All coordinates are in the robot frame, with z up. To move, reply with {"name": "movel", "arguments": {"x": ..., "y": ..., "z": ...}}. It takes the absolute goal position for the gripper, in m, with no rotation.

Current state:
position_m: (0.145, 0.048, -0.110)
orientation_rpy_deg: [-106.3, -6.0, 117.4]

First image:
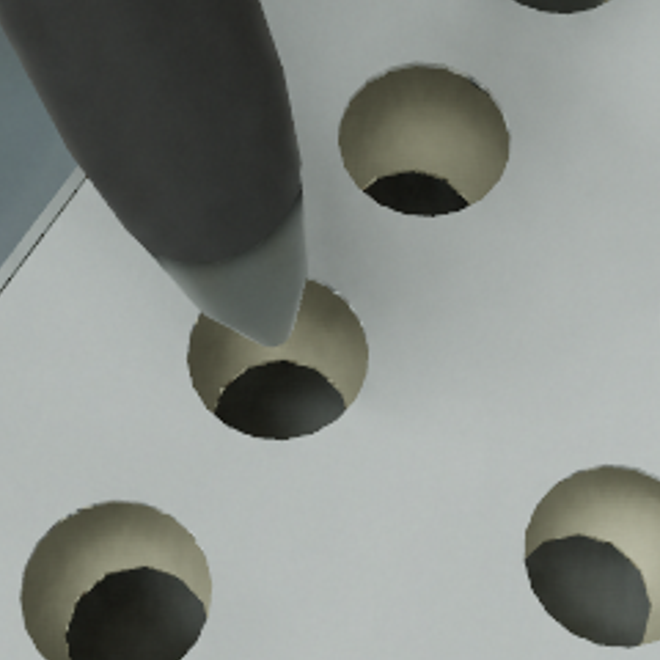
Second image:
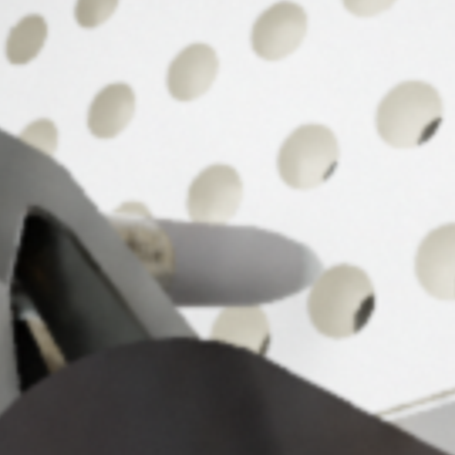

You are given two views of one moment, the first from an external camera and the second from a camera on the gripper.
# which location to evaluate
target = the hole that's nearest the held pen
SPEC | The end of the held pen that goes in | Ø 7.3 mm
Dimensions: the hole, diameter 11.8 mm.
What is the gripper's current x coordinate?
0.145 m

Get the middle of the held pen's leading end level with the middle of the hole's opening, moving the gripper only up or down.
{"name": "movel", "arguments": {"x": 0.145, "y": 0.048, "z": -0.122}}

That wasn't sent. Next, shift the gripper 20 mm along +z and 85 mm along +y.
{"name": "movel", "arguments": {"x": 0.145, "y": 0.133, "z": -0.090}}
